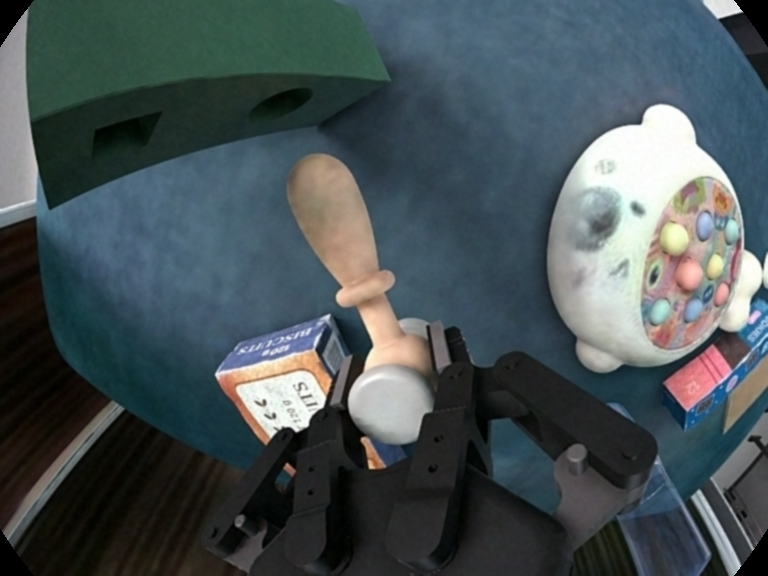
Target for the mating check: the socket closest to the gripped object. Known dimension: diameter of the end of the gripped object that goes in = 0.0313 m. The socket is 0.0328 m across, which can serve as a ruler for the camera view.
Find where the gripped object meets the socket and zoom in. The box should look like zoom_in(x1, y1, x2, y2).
zoom_in(140, 60, 510, 430)
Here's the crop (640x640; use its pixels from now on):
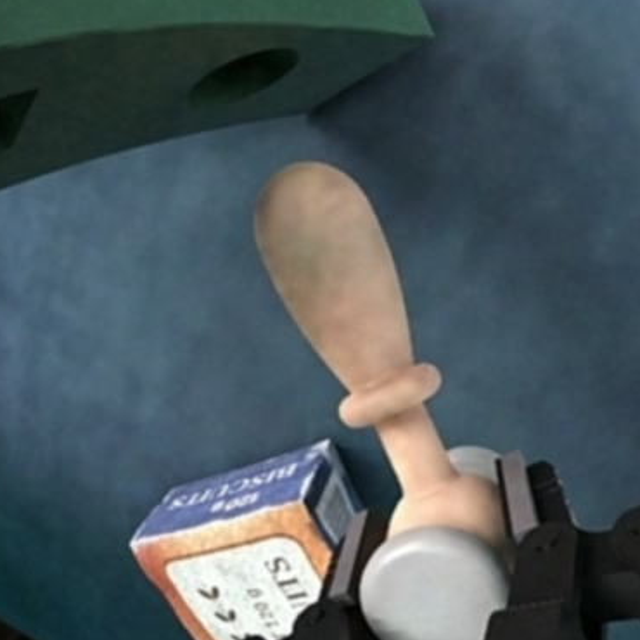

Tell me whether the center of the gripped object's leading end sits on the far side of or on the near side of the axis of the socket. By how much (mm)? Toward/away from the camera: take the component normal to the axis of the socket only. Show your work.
Leading end at (289, 169), socket at (242, 79)
Gap along the axis ≈ 28.1 mm
Pushed straight in, it lands at (251, 80)
Its miss has a component of 4.8 px to the far side
Scale that way ≈ 1.14 px/mm
Offset = 4.8 / 1.14 = 4.2 mm
=> Far side, 4.2 mm

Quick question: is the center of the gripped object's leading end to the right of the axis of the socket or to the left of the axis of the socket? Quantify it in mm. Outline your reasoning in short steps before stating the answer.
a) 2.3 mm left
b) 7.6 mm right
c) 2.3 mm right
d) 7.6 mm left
Leading end at (289, 169), socket at (242, 79)
Gap along the axis ≈ 28.1 mm
Pushed straight in, it lands at (251, 80)
Its miss has a component of 8.6 px right
Scale that way ≈ 3.76 px/mm
Offset = 8.6 / 3.76 = 2.3 mm
=> c

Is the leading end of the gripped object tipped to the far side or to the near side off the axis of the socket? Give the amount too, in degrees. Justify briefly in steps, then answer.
If it were straight, the gripped object would be seen about 81° from end-on
It's seen about 68° from end-on
Its rear end leans 81 - 68 = 13° to the near side, so its leading end points to the far side
=> Far side, 13 degrees

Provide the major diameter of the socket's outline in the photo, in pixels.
125 px

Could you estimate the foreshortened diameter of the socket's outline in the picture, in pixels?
39 px

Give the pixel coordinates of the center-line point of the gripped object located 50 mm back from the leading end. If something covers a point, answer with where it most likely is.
(363, 337)

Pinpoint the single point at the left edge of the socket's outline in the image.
(185, 106)

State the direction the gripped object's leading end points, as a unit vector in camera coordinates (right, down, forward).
[-0.41, -0.91, -0.09]

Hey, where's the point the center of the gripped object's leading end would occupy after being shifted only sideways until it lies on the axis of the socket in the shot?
(280, 171)
